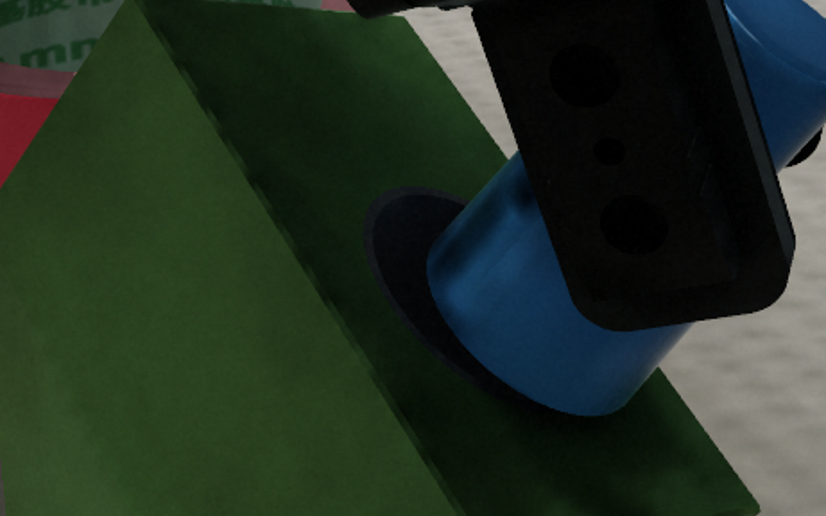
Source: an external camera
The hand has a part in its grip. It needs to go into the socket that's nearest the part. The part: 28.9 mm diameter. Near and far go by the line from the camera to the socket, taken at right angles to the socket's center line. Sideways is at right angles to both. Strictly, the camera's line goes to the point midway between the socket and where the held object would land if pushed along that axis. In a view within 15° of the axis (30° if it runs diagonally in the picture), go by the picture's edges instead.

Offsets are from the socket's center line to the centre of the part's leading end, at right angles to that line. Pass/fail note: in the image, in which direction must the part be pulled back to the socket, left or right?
Left

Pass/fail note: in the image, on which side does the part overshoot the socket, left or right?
Right

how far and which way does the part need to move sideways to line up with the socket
5.7 mm left

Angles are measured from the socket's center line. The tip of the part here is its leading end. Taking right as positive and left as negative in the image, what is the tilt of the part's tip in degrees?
2°

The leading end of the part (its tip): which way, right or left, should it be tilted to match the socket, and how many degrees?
Left, 2°

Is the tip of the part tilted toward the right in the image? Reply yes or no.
yes
